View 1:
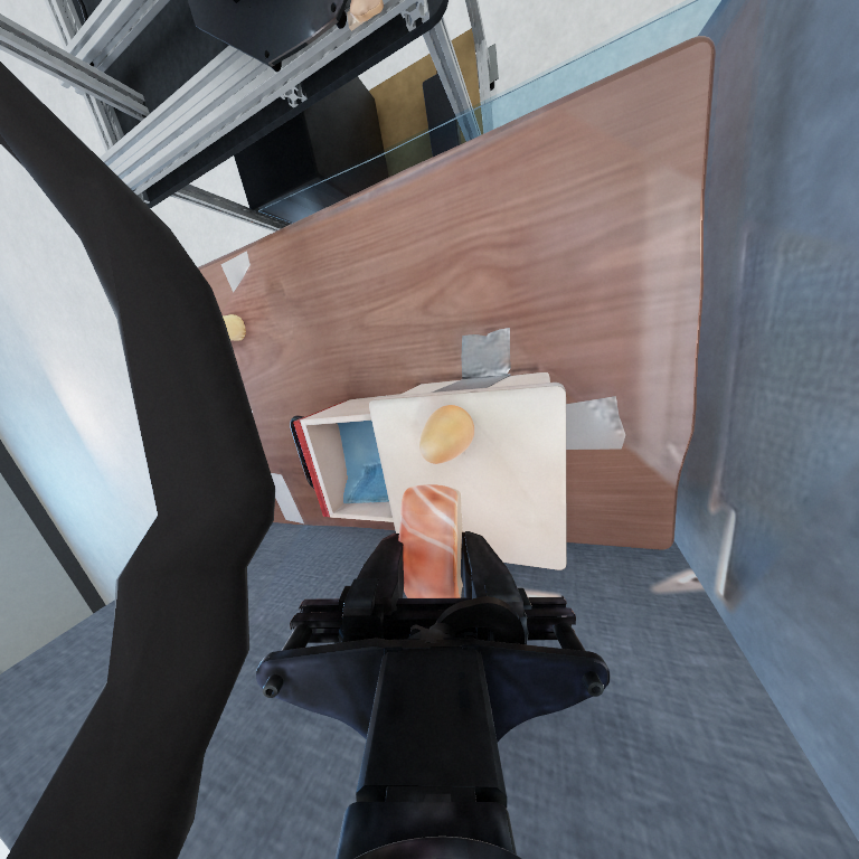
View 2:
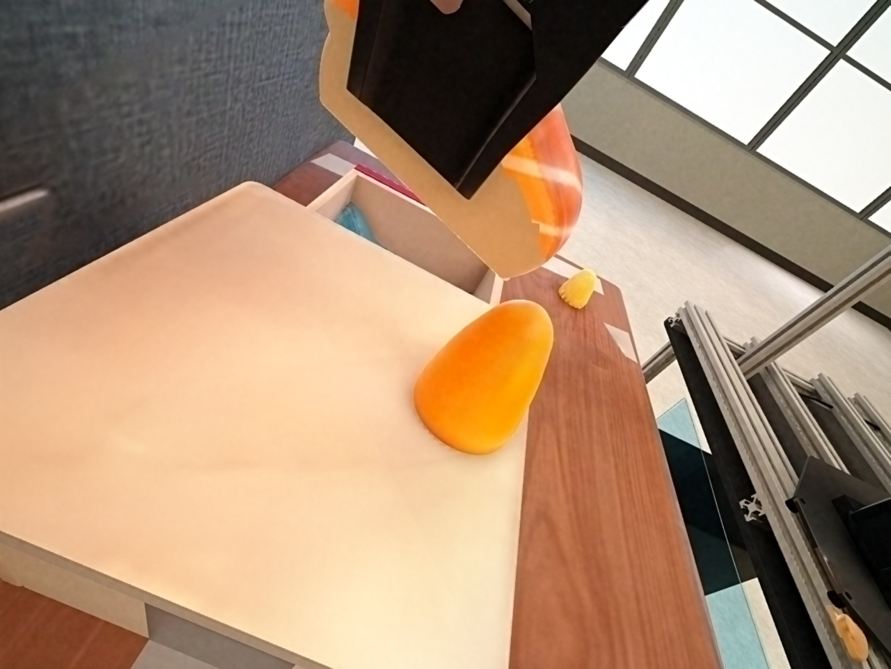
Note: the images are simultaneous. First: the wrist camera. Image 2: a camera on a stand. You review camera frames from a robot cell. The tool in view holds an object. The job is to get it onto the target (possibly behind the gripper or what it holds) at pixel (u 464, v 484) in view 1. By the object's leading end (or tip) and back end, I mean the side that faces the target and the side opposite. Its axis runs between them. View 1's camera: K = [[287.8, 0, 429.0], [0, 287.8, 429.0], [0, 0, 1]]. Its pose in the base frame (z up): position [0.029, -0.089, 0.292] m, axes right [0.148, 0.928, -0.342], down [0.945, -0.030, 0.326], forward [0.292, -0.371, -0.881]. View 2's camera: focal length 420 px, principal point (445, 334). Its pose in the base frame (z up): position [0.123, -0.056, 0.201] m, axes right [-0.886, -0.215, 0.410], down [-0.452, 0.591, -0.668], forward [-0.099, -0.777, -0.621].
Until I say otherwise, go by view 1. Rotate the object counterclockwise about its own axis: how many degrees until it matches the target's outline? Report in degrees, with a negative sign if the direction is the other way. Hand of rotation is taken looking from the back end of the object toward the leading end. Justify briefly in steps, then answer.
Across its leading end, its midline runs from (412, 530) to (463, 533)
Matched to the target, that would run from (412, 531) to (463, 533)
So it's rolled about 1° clockwise
=> 1
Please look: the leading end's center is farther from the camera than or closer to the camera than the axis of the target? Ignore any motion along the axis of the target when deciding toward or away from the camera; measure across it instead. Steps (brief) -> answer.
View 1: leading end at (437, 532), target at (464, 484)
View 2: leading end at (438, 173), target at (331, 355)
Let g be the gap along the axis, d the offset away from view 1's camera, and s the offset to the right in view 1
s ≈ -2.2 mm
In view 1 it looks 30.7 mm out along the axis: 0.54 g + 0.84 d + 0.01 s = 30.7
In view 2 it looks 7.6 mm across the axis (right is positive): -0.78 d - 0.62 s = 7.6
Solving: g = 69.3 mm, d = -8.0 mm
=> closer
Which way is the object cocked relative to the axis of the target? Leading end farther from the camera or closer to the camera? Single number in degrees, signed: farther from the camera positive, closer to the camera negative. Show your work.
Leading end at (437, 532)
20 mm back along its center line: (428, 547)
If it were straight, that would be at (424, 557)
The difference has a component of 9.6 px closer to the camera
At about 1.47 px/mm, that's 9.6 / 1.47 = 6.5 mm
Its back end leans asin(6.5 / 20) = 19° that way, so its leading end points farther from the camera
=> 19
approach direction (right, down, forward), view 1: [0.34, -0.33, 0.88]
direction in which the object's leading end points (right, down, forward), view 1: [0.25, -0.02, 0.97]
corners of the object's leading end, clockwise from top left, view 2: (304, 94), (373, 60), (529, 226), (508, 293)
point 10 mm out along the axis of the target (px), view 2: (339, 334)
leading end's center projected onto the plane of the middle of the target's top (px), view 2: (351, 370)
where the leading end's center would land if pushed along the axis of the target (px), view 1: (465, 474)
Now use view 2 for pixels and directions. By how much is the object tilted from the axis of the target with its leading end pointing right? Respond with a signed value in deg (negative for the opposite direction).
-16
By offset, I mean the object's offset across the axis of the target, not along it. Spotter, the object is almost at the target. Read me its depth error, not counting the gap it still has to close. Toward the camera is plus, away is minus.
+2.9 mm
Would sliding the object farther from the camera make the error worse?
No
